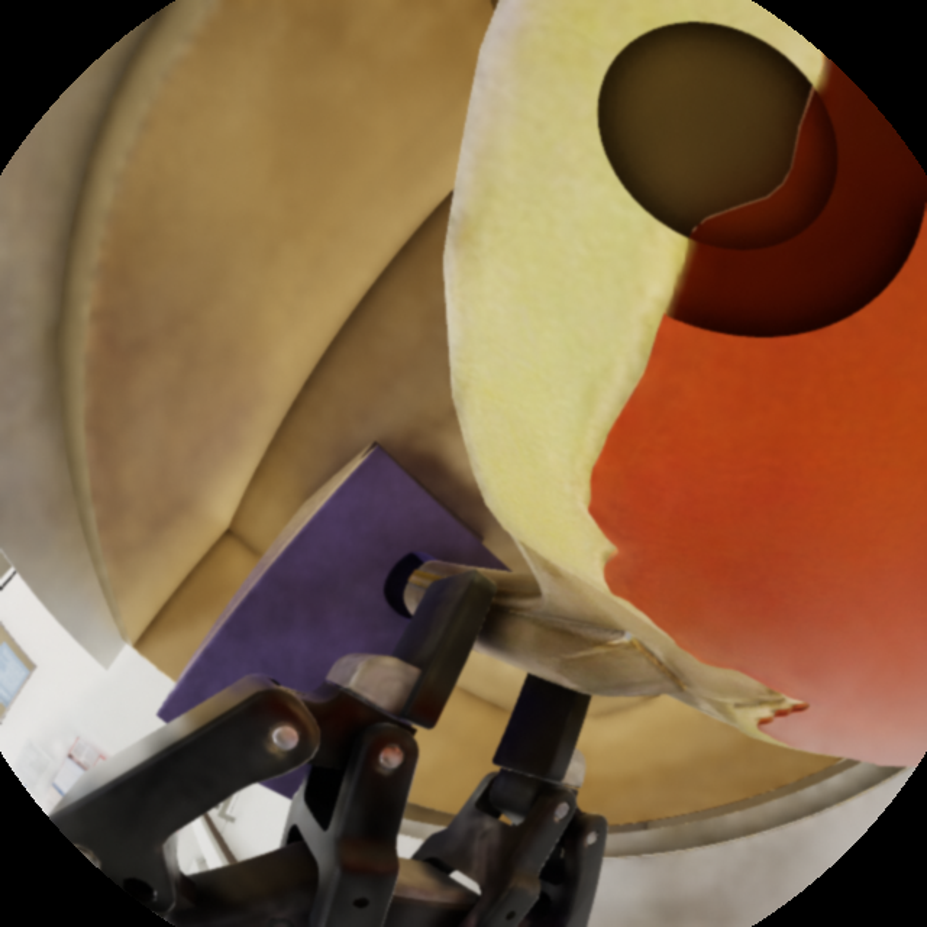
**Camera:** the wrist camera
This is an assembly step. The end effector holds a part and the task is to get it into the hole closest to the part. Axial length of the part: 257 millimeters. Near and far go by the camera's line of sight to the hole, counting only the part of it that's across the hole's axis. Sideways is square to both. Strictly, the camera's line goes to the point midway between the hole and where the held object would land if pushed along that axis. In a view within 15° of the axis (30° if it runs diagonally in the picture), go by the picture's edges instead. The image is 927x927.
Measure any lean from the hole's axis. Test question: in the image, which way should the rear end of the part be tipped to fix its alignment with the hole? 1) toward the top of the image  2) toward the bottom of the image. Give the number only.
2
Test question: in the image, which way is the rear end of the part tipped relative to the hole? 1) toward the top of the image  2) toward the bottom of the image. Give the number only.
1
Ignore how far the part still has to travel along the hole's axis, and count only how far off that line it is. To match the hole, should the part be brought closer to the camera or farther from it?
Closer
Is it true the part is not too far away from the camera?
No
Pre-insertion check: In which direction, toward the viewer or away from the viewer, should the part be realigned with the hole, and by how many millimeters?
Toward the viewer, 1.7 mm
